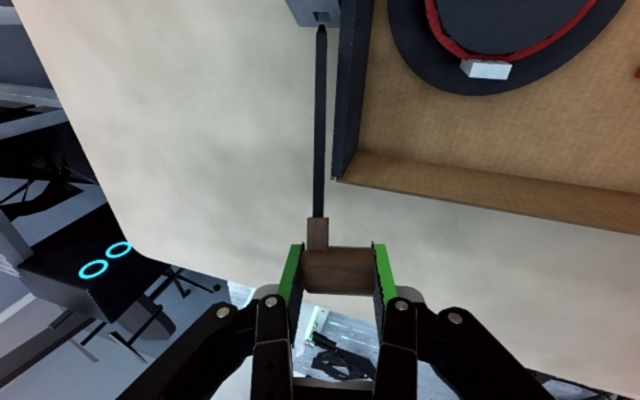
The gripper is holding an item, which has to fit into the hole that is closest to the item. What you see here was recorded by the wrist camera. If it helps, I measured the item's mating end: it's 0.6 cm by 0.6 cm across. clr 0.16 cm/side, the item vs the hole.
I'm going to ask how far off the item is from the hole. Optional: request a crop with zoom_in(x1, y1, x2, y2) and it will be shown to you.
zoom_in(230, 0, 350, 120)
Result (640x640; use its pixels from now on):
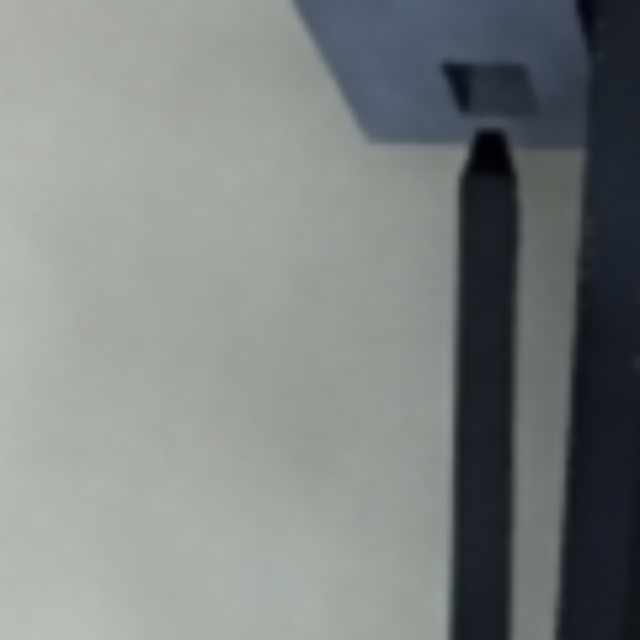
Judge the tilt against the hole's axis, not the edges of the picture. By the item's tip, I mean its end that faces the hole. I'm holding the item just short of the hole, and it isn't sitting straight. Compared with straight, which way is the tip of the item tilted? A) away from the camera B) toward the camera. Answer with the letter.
A
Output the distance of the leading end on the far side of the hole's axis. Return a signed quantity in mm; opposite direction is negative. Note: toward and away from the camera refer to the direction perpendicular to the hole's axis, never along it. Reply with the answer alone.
-2.7
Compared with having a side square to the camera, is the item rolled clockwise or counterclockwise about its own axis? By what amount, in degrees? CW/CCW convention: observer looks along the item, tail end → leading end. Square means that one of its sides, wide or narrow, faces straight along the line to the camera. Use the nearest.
Unclear from this view: probably between 0° and 37° counterclockwise. I'd look again from closer, or from another side.
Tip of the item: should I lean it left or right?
Right.
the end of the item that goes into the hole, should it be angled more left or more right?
right
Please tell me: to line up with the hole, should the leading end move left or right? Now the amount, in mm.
left, 0.7 mm
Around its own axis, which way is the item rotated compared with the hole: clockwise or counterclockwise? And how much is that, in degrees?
Unclear from this view: probably between 23° clockwise and 14° counterclockwise. I'd look again from closer, or from another side.
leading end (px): (491, 136)
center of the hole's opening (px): (492, 90)
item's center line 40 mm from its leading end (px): (483, 520)
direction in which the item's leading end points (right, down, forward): [0.02, -1.00, 0.01]
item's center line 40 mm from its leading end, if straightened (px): (425, 525)
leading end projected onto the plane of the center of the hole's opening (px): (501, 77)
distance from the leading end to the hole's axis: 2.7 mm
